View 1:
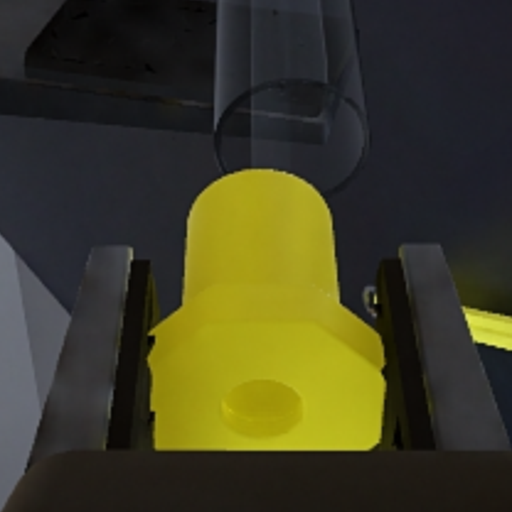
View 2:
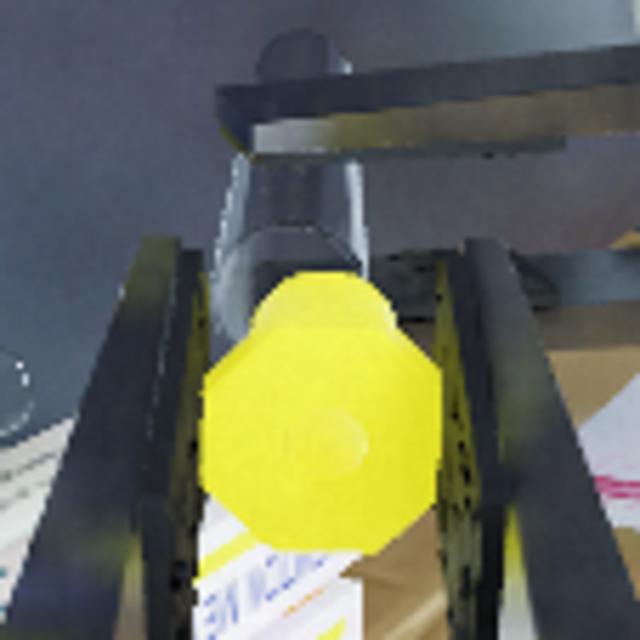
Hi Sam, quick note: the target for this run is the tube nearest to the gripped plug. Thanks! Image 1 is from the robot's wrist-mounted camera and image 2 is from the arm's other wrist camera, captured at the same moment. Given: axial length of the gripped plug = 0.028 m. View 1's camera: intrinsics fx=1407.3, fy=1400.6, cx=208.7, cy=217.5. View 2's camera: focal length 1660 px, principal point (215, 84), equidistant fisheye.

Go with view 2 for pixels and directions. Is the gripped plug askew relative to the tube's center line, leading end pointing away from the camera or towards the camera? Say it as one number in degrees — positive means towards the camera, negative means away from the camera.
1

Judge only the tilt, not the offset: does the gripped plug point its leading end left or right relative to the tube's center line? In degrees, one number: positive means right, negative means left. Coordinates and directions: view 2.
0
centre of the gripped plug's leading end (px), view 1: (259, 224)
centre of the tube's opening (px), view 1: (292, 145)
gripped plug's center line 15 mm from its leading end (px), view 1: (261, 315)
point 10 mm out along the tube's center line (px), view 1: (295, 197)
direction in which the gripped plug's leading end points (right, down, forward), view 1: [0.02, -0.62, 0.78]
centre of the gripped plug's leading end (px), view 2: (324, 339)
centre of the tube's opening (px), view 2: (289, 297)
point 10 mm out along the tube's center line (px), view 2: (287, 325)
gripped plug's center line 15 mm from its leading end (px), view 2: (325, 391)
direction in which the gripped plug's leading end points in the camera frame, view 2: [0.06, -0.20, 0.98]
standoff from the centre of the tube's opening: 0.0147 m
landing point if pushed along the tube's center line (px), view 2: (324, 297)
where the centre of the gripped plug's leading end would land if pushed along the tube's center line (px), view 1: (257, 146)
